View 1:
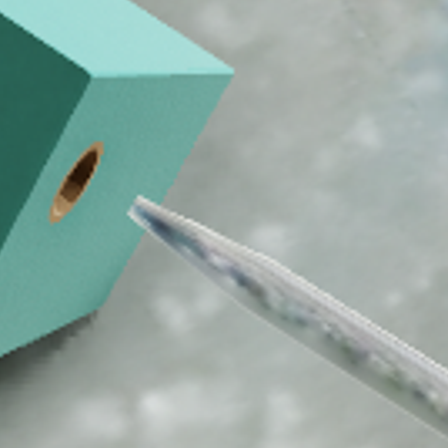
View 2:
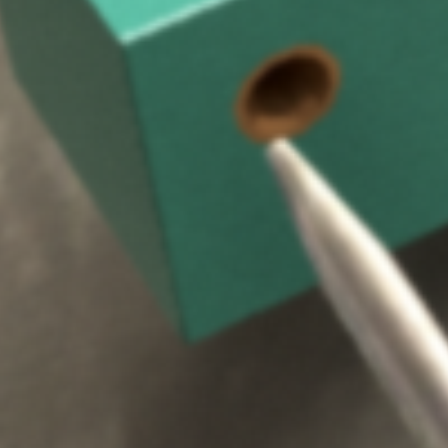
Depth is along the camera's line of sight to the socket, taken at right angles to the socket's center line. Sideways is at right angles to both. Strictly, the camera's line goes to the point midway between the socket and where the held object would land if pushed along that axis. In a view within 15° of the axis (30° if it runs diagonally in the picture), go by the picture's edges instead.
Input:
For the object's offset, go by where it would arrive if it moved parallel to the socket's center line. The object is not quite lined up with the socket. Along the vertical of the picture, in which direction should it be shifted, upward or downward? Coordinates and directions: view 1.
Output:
Downward
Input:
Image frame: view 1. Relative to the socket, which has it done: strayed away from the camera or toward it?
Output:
toward
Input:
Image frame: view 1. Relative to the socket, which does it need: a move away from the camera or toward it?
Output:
away
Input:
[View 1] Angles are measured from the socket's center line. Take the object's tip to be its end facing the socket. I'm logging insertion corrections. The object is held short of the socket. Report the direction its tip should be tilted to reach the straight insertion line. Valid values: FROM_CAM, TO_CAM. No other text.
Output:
TO_CAM
